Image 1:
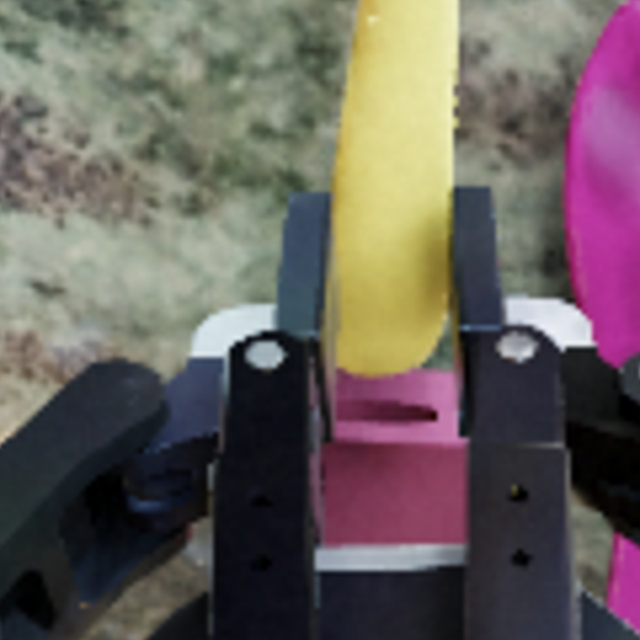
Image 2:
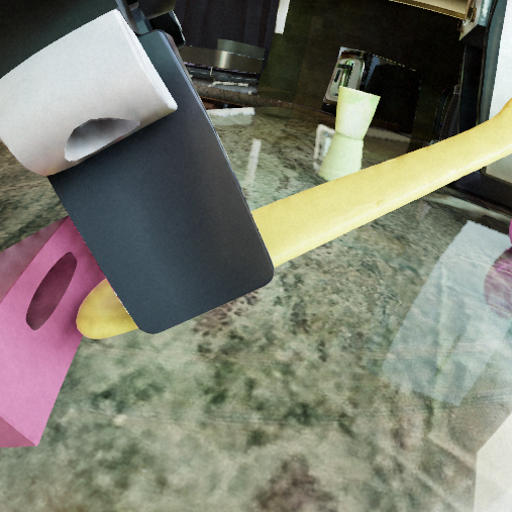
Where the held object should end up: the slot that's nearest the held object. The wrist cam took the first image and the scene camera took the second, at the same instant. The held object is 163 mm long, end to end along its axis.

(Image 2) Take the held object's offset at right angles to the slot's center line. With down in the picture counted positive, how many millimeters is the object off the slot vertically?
7 mm

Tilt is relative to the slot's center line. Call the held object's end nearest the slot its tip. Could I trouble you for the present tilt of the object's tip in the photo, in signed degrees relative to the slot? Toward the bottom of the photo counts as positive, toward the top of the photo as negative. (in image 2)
+4°

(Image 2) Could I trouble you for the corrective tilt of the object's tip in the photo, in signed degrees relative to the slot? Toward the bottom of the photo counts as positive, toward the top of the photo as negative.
-4°

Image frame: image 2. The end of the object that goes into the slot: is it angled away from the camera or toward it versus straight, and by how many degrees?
Toward the camera, 6°

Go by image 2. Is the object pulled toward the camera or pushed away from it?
pushed

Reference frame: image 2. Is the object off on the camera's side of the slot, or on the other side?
the other side
